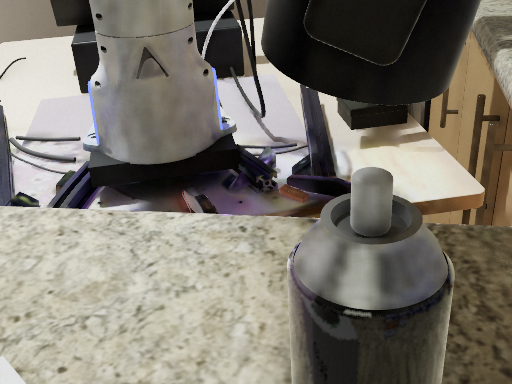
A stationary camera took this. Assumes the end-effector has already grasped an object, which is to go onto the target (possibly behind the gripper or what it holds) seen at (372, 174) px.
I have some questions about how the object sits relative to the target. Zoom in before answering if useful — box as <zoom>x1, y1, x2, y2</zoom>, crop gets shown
<zoom>222, 0, 512, 290</zoom>
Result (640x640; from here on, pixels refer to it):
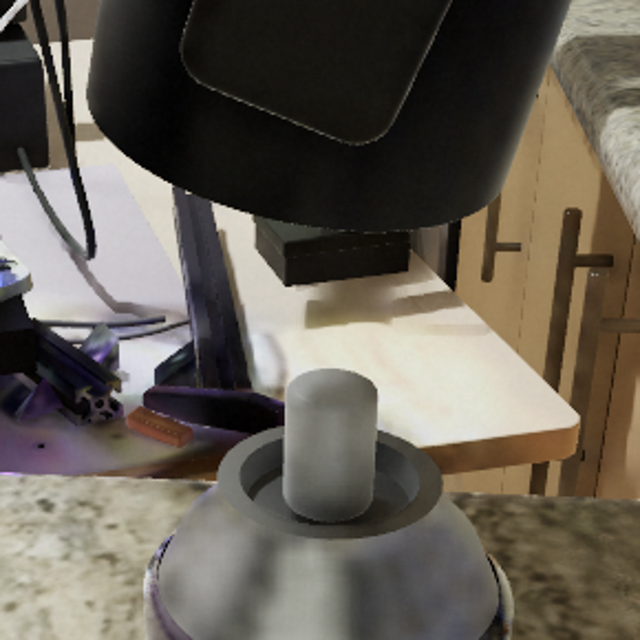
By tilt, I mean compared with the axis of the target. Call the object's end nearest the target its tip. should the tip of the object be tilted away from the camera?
no
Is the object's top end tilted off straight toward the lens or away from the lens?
Toward the lens, 7 degrees.
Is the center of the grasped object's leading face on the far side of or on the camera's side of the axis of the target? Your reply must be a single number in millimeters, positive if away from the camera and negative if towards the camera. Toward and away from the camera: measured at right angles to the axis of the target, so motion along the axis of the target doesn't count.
4.1
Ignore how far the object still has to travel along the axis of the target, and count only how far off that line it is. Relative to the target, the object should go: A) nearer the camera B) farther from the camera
A
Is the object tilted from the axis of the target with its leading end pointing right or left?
left
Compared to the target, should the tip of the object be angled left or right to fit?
Right.
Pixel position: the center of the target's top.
x=332, y=385
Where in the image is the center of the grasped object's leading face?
x=295, y=122
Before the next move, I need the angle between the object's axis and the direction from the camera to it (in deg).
66
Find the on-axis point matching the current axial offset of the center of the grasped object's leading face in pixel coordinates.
x=341, y=132
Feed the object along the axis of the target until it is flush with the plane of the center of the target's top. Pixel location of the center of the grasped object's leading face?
x=290, y=369
